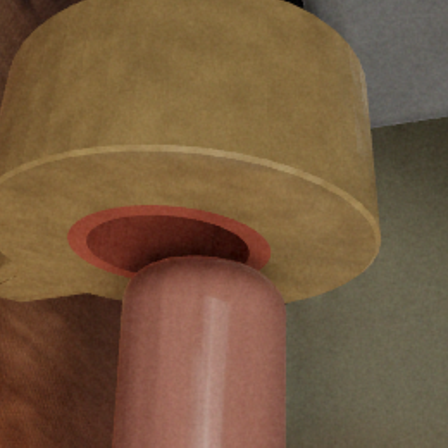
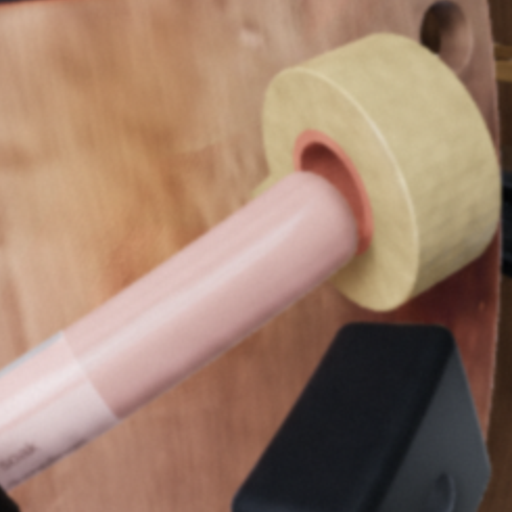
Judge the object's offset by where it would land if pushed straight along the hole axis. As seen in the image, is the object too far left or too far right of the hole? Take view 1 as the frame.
Too far right
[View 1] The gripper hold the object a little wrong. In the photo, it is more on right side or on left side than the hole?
Right side
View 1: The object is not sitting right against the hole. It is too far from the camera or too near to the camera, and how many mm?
Too near to the camera, by 2.7 mm.
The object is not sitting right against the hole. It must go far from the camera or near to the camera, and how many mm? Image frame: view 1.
Far from the camera, by 2.7 mm.
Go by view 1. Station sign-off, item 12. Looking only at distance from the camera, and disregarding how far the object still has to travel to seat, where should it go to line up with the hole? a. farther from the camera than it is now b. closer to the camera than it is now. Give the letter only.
a
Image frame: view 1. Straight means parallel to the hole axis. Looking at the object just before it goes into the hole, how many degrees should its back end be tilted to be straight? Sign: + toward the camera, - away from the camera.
+13°
